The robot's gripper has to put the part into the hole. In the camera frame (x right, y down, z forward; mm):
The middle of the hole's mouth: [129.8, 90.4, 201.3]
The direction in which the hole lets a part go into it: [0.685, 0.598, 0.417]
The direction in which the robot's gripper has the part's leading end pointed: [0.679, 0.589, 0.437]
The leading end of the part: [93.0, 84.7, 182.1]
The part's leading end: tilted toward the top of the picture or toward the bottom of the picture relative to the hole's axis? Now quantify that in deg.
1.2 degrees up
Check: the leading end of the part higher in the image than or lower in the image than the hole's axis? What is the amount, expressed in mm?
12.5 mm lower
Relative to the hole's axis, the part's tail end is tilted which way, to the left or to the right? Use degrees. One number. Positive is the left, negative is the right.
-0.4
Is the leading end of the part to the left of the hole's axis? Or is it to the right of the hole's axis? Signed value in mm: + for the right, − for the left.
-16.1
